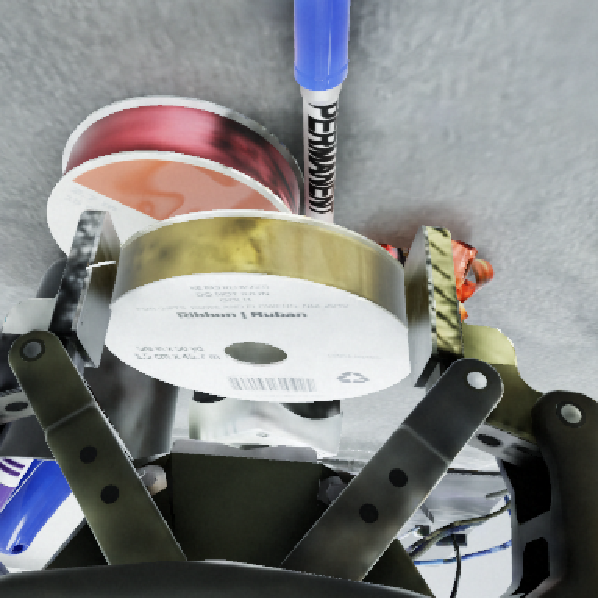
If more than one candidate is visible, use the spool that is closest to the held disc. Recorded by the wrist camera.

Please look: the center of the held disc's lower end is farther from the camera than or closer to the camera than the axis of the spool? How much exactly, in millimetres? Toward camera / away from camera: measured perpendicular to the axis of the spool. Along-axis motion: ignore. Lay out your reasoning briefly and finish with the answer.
Leading end at [258, 297], spool at [175, 245]
Gap along the axis ≈ 29.1 mm
Pushed straight on, it lands at [265, 227]
Its miss has a component of 31.4 px closer to the camera
Scale that way ≈ 1.53 px/mm
Offset = 31.4 / 1.53 = 20.5 mm
Final answer: closer, 20.5 mm
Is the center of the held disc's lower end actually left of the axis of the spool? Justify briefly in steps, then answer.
Leading end at [258, 297], spool at [175, 245]
Gap along the axis ≈ 29.1 mm
Pushed straight on, it lands at [265, 227]
Its miss has a component of 86.2 px right
Scale that way ≈ 2.67 px/mm
Offset = 86.2 / 2.67 = 32.3 mm
Final answer: no
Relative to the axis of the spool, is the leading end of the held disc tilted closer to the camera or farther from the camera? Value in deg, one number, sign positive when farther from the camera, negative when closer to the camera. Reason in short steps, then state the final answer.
Leading end at [258, 297]
20 mm back along its center line: [252, 352]
If it were straight, that would be at [252, 351]
The difference has a component of 0.7 px farther from the camera
At about 1.27 px/mm, that's 0.7 / 1.27 = 0.6 mm
Its rear end leans asin(0.6 / 20) = 2° that way, so its leading end points closer to the camera
Final answer: -2
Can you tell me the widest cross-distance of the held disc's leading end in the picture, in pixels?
301 px
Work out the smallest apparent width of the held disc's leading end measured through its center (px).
143 px
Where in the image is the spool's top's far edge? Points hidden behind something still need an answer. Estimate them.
[173, 304]
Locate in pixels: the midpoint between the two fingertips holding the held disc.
[264, 209]
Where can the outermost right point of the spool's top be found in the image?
[300, 264]
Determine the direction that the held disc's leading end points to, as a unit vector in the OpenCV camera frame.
[0.10, -0.90, 0.43]
